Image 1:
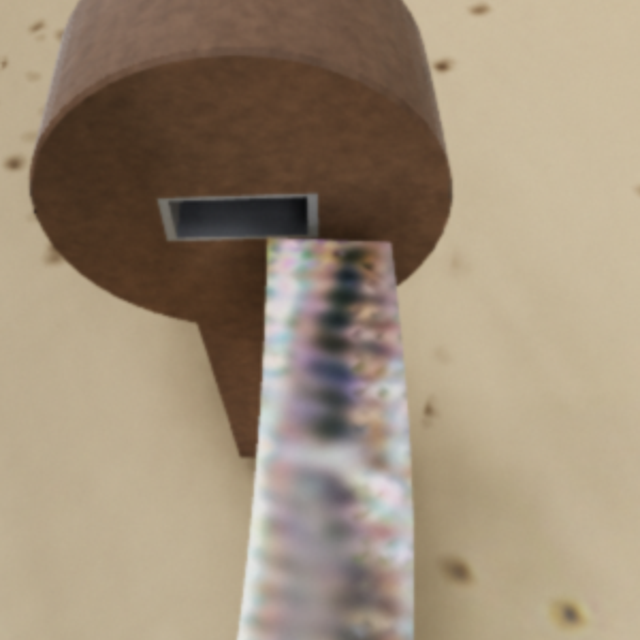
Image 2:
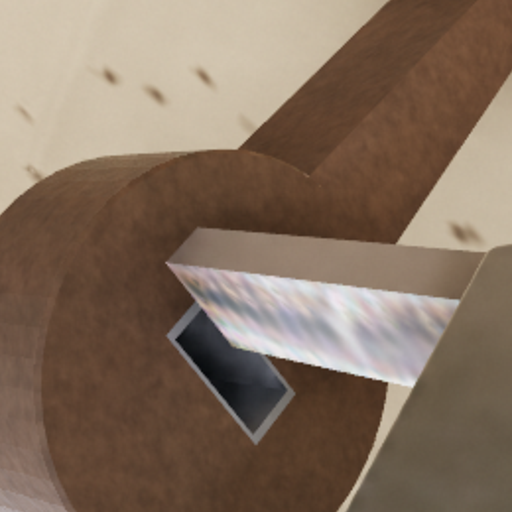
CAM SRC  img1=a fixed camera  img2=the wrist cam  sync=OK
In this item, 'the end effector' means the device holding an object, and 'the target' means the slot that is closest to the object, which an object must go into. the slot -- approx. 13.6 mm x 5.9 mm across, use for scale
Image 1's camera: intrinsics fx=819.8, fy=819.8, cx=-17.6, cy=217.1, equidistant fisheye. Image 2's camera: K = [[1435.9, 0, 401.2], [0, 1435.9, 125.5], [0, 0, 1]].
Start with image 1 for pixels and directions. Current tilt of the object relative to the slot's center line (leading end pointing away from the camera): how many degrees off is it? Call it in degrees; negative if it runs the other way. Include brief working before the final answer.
If it were straight, the object would be seen about 54° from end-on
It's seen about 49° from end-on
Its tail end leans 54 - 49 = 5° closer to the camera, so its leading end points farther from the camera
So: 5
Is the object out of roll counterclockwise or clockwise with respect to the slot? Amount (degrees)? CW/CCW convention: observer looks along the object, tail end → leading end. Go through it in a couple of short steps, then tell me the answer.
Across its leading end, its midline runs from (269, 253) to (389, 246)
Matched to the slot, that would run from (269, 251) to (389, 248)
So it's rolled about 2° counterclockwise
So: Counterclockwise, 2 deg
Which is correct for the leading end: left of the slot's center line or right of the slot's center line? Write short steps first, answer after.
Leading end at (329, 249), slot at (239, 218)
Gap along the axis ≈ 2.5 mm
Pushed straight in, it lands at (328, 229)
Its miss has a component of 89.1 px right
Scale that way ≈ 9.95 px/mm
Offset = 89.1 / 9.95 = 9.0 mm
So: Right
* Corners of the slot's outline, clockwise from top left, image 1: (167, 201), (307, 196), (308, 234), (176, 238)
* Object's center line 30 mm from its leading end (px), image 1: (327, 546)
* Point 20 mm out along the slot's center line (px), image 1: (227, 403)
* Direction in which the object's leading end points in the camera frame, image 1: [0.24, -0.73, 0.64]
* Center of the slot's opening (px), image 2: (233, 365)
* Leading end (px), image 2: (211, 287)
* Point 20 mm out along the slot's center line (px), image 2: (368, 383)
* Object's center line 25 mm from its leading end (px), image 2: (373, 314)
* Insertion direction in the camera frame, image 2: [-0.68, 0.05, 0.73]
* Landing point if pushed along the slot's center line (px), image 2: (195, 286)
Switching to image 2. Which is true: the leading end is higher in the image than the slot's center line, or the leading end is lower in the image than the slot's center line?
Higher
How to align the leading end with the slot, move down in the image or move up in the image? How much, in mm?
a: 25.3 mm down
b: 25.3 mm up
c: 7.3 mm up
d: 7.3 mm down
d
